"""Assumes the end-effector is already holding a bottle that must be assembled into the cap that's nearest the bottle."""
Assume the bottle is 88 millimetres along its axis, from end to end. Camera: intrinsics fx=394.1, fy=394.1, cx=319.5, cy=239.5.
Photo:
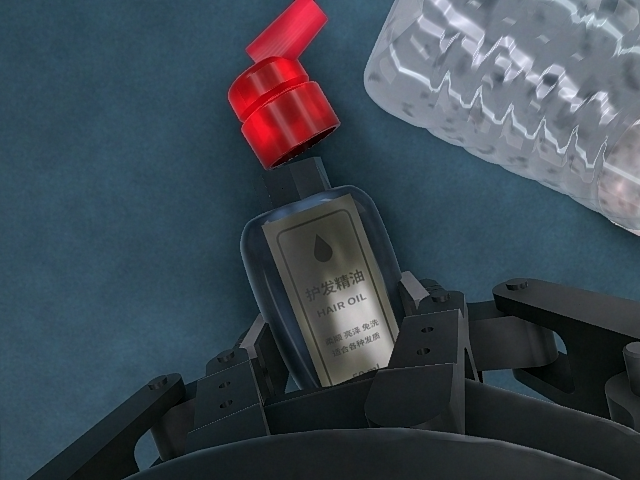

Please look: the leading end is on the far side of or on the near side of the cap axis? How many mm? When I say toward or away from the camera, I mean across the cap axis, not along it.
Hard to tell from this view: somewhere between 5.0 mm to the near side and 10.0 mm to the far side. A closer look or another angle would help.
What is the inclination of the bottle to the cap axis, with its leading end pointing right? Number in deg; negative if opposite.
11
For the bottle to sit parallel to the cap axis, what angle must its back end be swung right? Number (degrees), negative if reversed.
11
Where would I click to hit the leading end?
[286, 168]
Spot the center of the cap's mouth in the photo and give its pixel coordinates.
[303, 147]
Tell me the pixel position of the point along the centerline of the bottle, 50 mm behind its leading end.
[332, 296]
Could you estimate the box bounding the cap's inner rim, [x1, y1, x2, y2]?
[270, 126, 336, 167]
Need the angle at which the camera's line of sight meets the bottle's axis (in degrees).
85°
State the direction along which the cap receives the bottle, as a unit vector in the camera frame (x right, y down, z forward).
[-0.52, -0.85, -0.12]
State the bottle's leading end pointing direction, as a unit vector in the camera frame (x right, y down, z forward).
[-0.34, -0.93, -0.11]
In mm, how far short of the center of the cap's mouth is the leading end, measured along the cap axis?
3.2 mm
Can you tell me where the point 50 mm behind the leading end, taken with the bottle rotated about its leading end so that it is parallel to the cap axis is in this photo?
[356, 284]
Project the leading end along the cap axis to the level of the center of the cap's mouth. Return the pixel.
[281, 160]
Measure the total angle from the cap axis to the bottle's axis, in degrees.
11°
